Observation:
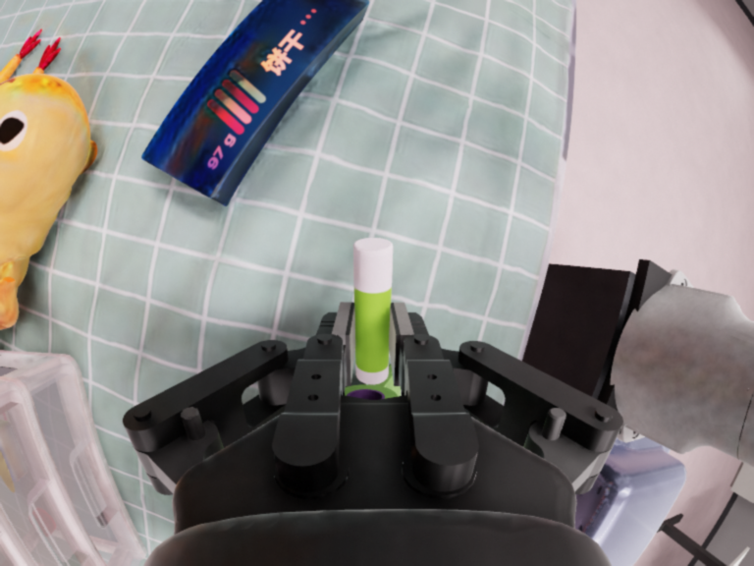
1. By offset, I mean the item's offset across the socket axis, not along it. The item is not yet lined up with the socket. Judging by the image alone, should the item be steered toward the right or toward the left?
Toward the left
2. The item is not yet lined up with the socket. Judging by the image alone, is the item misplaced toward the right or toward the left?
Toward the right
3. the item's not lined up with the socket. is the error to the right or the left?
to the right
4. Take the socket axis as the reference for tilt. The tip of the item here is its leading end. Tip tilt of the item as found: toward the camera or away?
As found, the tip is tilted 20.3° away from the camera.
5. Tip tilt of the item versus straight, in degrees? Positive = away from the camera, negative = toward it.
+20.3°
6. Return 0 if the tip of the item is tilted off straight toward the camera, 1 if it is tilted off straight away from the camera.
1
